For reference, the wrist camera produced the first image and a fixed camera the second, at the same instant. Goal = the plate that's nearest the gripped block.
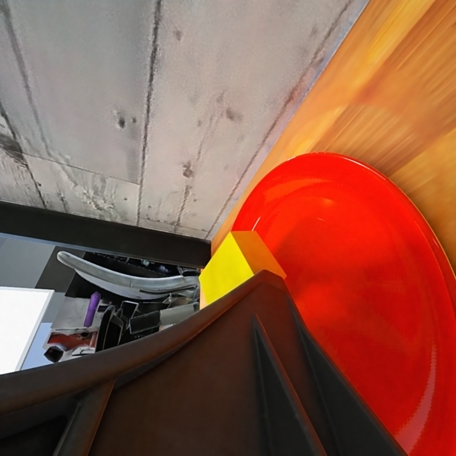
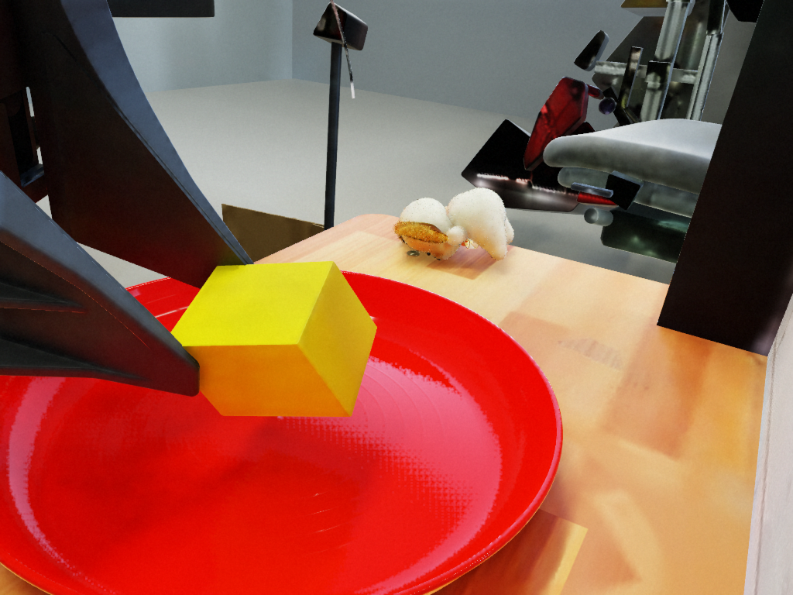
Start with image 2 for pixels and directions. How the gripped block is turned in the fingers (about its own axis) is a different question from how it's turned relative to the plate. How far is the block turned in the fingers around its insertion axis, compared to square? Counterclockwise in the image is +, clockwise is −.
6°

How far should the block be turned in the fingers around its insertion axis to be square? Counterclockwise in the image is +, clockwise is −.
-6°

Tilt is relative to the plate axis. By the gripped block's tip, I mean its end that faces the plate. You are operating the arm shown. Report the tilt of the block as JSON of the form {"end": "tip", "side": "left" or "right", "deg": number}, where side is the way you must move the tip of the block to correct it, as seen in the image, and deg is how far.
{"end": "tip", "side": "left", "deg": 14}

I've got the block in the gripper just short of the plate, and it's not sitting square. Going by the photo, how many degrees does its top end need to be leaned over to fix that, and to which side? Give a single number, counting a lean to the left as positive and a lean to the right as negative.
-14°

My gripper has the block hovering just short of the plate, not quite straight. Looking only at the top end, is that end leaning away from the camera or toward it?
Toward the camera.

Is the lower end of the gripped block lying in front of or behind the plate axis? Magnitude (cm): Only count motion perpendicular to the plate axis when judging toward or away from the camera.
In front, 1.20 cm
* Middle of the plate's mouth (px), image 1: (264,297)
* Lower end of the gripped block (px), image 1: (251,273)
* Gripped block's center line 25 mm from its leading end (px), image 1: (220,269)
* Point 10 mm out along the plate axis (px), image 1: (251,296)
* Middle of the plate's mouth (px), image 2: (278,377)
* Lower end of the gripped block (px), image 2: (303,369)
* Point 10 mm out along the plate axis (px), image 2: (278,351)
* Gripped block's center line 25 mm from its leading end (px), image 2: (283,303)
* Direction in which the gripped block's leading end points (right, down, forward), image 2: [0.15, 0.82, 0.56]
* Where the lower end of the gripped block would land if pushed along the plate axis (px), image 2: (302,398)
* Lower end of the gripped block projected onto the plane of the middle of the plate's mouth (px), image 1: (265,274)
